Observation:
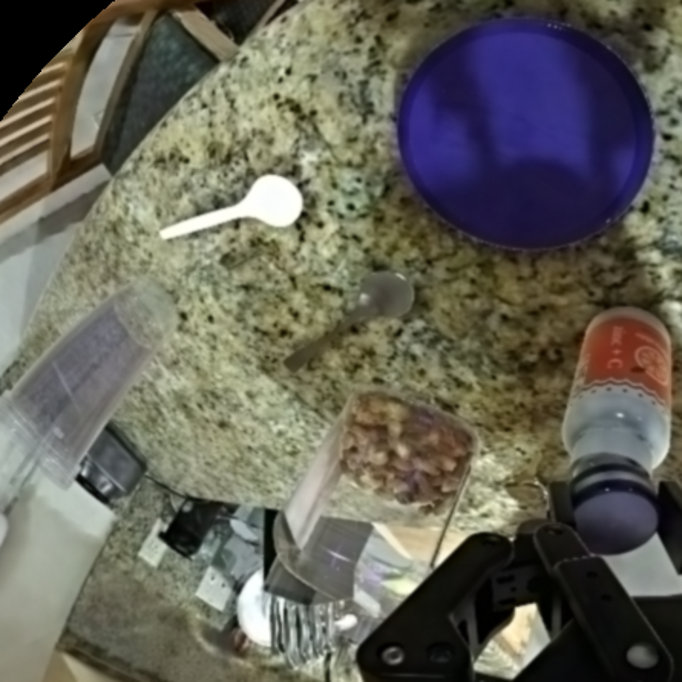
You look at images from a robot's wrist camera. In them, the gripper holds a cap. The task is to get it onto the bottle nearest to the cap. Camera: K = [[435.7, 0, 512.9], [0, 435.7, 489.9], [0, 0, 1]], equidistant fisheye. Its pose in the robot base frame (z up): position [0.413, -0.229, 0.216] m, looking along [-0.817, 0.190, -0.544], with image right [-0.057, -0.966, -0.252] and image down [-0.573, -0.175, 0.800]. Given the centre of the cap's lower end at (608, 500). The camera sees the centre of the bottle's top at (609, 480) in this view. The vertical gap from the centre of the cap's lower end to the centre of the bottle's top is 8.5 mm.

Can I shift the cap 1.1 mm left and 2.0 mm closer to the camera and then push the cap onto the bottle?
No. Tilt the cap's back end 13° left and 13° farther from the camera, pivoting on its leading end. Then make that move, and slide it straight on.
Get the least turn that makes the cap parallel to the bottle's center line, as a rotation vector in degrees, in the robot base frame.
[-13, -13, 0]
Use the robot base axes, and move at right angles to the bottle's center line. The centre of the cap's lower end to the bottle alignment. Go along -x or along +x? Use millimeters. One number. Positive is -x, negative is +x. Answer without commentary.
-2.0
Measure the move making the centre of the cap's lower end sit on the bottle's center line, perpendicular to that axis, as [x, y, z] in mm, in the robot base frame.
[2.0, 1.1, 0.0]
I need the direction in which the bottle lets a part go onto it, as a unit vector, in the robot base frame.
[0.00, 0.00, -1.00]
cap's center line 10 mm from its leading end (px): (611, 517)
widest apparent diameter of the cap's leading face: 95 px
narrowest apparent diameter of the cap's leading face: 69 px
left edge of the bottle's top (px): (567, 474)
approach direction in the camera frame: [0.25, -0.80, 0.54]
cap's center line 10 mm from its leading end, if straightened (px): (605, 520)
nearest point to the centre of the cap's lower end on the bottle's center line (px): (606, 496)
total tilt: 18°
